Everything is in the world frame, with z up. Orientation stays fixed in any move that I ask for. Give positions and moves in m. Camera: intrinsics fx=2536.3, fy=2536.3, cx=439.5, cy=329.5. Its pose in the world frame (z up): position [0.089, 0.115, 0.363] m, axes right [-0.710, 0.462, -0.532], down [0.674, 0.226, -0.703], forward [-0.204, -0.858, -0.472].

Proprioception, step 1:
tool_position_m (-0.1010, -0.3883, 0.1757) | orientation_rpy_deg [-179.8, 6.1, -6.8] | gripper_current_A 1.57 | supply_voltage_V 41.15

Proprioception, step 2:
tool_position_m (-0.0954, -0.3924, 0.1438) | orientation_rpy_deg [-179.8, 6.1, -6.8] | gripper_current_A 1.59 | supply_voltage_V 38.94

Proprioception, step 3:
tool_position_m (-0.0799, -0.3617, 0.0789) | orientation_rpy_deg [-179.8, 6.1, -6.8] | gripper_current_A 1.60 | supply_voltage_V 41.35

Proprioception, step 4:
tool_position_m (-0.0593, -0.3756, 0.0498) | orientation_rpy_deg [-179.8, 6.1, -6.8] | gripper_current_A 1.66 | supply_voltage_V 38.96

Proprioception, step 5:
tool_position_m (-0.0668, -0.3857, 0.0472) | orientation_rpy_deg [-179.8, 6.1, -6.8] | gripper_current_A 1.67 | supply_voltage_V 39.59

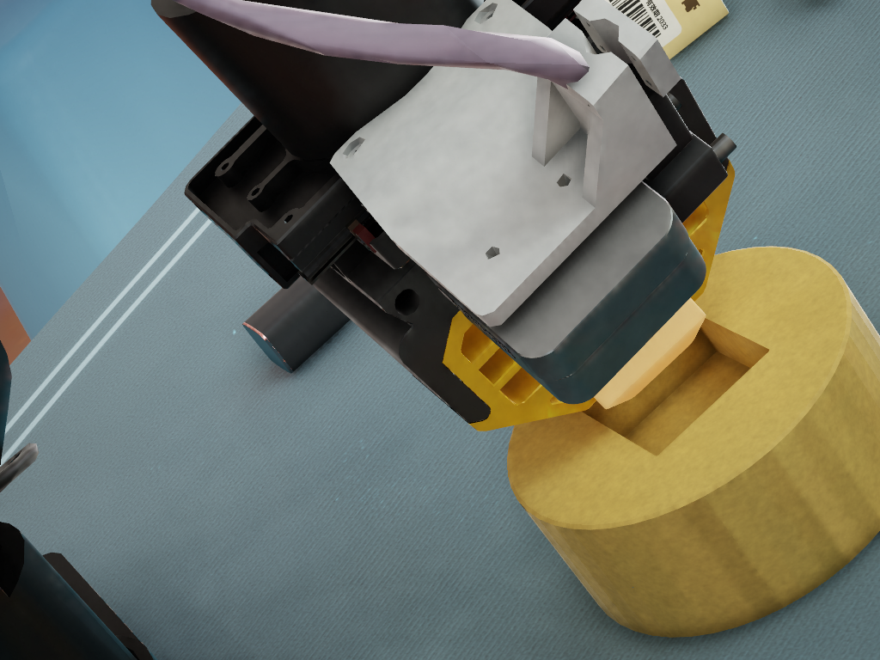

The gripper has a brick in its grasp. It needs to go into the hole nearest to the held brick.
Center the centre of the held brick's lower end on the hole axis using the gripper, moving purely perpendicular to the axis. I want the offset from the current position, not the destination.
(0.0017, 0.0099, 0.0000)

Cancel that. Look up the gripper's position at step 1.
(-0.1010, -0.3883, 0.1757)

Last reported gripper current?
1.67 A
